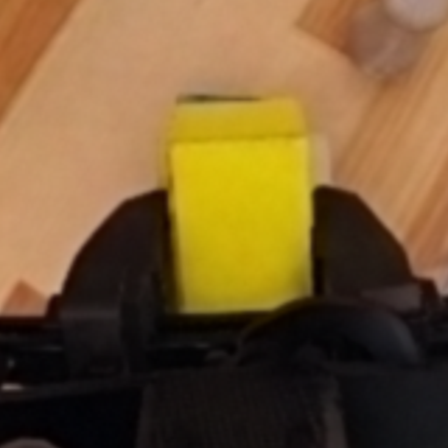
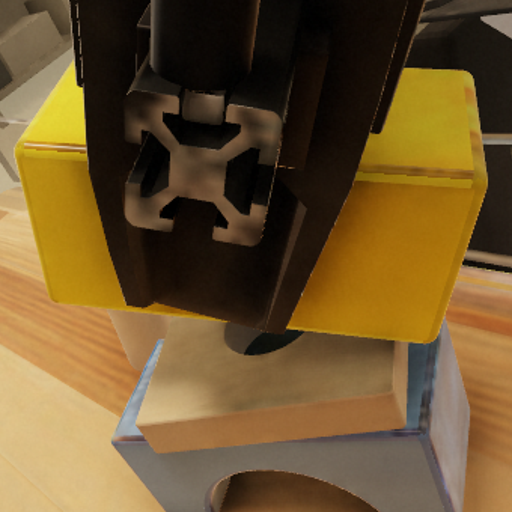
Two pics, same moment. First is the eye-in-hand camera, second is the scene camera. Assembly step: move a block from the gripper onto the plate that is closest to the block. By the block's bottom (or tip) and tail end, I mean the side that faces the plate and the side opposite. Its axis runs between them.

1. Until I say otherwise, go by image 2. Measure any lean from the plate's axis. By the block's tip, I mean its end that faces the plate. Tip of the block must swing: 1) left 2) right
2

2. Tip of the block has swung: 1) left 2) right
1

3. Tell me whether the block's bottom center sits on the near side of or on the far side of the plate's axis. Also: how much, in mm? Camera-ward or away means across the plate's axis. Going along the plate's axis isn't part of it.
Near side, 0.8 mm

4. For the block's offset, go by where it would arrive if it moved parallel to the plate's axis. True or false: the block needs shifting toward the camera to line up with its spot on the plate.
False

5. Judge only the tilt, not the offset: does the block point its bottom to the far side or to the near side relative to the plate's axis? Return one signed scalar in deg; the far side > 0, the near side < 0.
+12

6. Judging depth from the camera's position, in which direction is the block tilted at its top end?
Toward the camera's position

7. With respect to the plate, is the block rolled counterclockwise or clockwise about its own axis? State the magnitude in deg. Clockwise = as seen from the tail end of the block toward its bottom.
Counterclockwise, 1°
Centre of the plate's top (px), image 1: x=246, y=225
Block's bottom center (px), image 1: x=244, y=226
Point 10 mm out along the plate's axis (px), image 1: x=247, y=224
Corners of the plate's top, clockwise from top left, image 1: x=154, y=137, x=329, y=129, x=340, y=312, x=161, y=320
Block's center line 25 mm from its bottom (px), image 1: x=244, y=272
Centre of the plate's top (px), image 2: x=270, y=319
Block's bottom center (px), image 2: x=245, y=268
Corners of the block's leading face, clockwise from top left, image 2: x=96, y=204, x=430, y=232, x=435, y=349, x=47, y=306
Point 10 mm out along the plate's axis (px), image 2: x=249, y=277
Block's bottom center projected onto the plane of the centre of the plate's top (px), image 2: x=271, y=322
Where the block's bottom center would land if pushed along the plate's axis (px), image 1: x=243, y=227

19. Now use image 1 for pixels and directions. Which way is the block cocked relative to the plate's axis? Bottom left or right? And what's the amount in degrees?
Right, 1°

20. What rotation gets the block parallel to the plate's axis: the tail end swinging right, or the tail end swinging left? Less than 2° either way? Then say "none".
none
